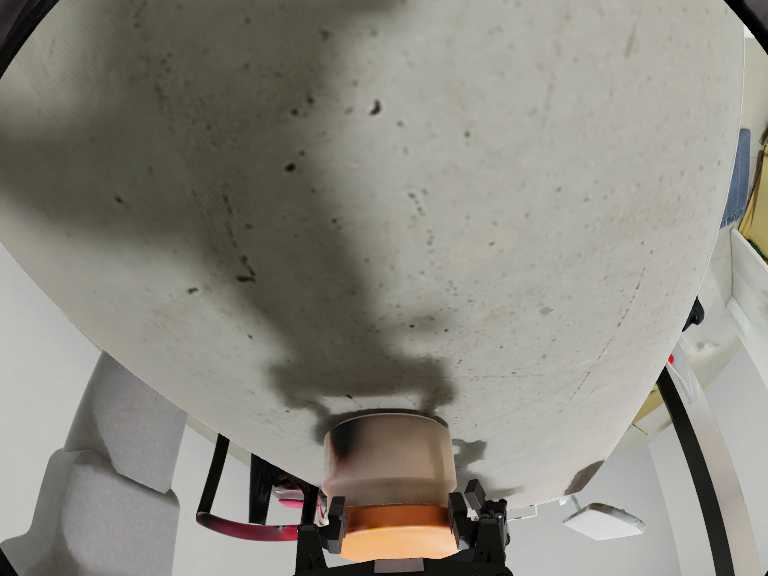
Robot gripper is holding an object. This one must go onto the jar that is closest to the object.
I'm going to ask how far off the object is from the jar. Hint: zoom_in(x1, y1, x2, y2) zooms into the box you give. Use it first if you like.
zoom_in(260, 326, 510, 576)
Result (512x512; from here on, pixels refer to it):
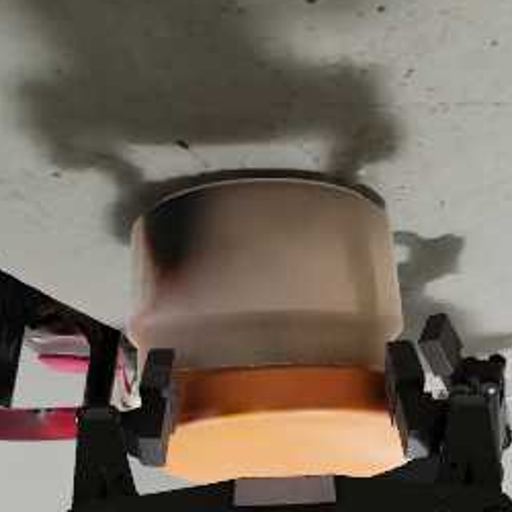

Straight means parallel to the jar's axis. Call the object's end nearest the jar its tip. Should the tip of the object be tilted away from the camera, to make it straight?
No

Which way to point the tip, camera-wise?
Toward the camera.

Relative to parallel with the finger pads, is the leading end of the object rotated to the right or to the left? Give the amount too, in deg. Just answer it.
left, 0.4°

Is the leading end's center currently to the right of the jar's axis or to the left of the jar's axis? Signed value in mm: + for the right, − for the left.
6

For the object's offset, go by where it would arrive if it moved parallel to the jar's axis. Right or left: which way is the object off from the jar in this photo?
It's off to the right.

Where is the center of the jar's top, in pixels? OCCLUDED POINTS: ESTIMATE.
(266, 385)

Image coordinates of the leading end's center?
(285, 419)

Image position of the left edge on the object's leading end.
(144, 420)

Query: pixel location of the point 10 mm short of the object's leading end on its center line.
(286, 447)

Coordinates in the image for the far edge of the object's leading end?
(285, 456)

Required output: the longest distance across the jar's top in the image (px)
258 px

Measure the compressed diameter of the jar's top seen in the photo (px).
38 px

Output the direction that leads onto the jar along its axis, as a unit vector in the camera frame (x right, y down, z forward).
[-0.02, -0.70, 0.71]

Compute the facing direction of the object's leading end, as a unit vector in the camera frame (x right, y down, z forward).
[-0.02, -0.52, 0.85]

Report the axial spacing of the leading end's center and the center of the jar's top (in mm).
12 mm

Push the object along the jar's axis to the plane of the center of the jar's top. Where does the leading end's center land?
(284, 384)
